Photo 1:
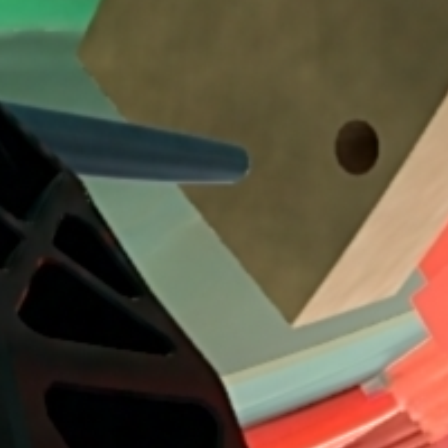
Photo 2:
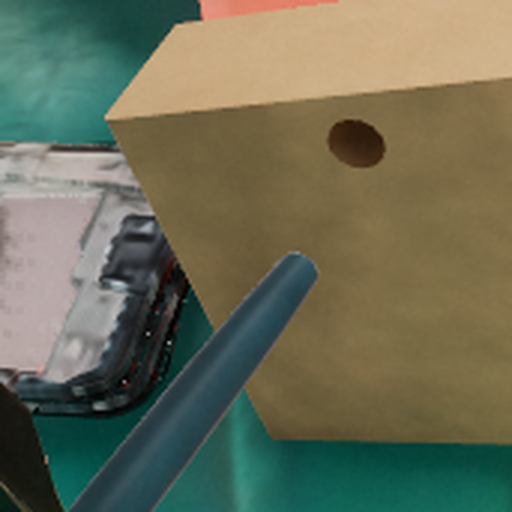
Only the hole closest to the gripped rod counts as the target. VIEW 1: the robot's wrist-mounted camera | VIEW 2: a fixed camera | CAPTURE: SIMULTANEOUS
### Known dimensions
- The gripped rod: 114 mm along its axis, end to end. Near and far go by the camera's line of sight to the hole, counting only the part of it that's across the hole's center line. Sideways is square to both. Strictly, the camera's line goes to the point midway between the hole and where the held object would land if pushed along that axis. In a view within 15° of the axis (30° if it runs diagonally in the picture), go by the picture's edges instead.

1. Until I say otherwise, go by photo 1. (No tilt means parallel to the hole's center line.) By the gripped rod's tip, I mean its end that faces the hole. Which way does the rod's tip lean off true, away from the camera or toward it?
Away

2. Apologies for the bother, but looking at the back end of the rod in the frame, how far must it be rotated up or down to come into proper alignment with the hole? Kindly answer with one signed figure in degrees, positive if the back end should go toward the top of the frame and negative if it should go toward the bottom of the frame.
-8°

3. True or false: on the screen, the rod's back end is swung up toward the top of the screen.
True

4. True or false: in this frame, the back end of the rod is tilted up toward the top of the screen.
True
